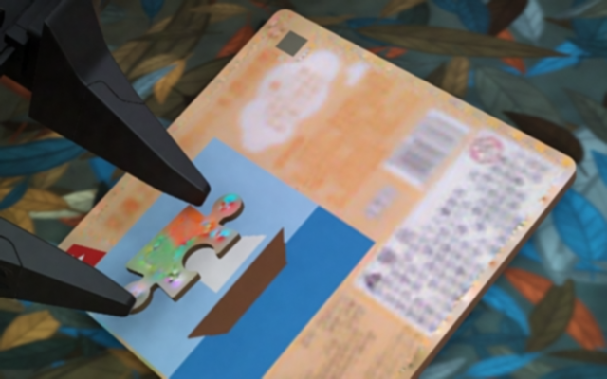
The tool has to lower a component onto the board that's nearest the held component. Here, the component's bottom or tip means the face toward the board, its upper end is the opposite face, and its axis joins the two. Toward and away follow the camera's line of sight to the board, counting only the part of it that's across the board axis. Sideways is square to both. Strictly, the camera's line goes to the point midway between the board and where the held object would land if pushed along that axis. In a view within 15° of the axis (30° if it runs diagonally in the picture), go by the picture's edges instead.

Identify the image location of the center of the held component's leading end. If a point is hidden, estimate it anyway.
(183, 254)
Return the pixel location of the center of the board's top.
(293, 219)
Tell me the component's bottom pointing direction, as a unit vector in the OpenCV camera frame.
[0.33, 0.66, 0.67]
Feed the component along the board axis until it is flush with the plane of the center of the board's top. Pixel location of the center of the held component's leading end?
(226, 303)
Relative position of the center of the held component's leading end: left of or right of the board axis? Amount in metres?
Left, 0.037 m
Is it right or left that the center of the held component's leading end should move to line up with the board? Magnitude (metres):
Right, 0.037 m
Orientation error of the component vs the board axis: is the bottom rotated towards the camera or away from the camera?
Towards
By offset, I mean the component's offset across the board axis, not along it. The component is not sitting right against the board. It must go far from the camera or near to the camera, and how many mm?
Far from the camera, by 12 mm.
